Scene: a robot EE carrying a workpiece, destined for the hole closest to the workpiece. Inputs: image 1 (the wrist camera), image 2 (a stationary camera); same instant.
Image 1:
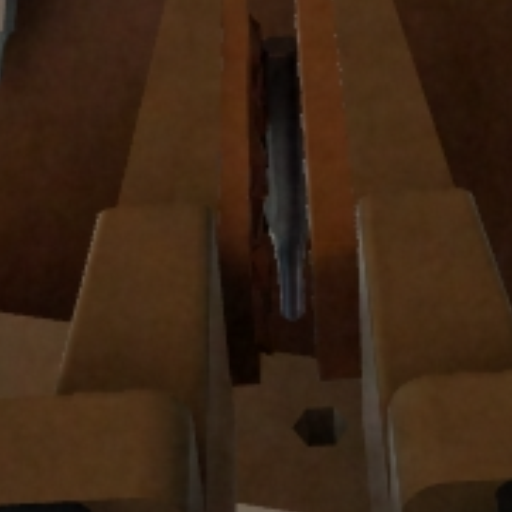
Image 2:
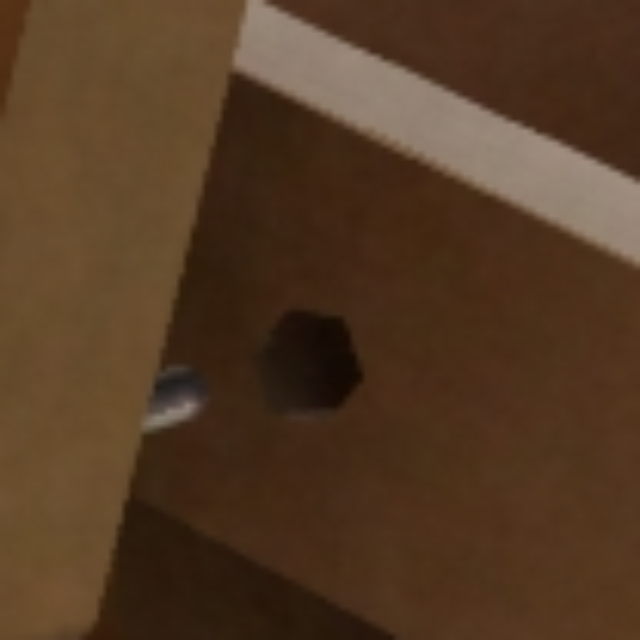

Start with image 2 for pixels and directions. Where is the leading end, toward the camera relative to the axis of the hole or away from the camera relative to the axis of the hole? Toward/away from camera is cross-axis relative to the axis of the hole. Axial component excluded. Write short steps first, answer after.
Image 2: leading end at (189, 391), hole at (307, 366)
Image 1: leading end at (292, 315), hole at (320, 426)
Let g be the gap along the axis, d the offset away from image 2's camera, and s the offset downward in image 2
s ≈ 0.9 mm
In image 2 it looks 4.8 mm out along the axis: 0.43 g + 0.9 d - 0.01 s = 4.8
In image 1 it looks 10.4 mm out along the axis: 0.66 g + 0.15 d + 0.73 s = 10.4
Solving: g = 15.2 mm, d = -1.9 mm
Answer: toward
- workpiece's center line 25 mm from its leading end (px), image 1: (282, 76)
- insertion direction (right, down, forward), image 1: [0.06, 0.79, 0.62]
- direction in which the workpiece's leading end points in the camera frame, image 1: [0.04, 0.87, 0.50]
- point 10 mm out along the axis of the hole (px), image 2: (206, 369)
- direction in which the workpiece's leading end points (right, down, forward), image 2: [0.30, -0.05, 0.95]
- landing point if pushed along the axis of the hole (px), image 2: (345, 384)
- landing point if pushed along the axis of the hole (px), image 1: (300, 423)

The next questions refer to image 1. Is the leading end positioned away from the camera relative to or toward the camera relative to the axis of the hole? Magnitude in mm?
away, 0.5 mm
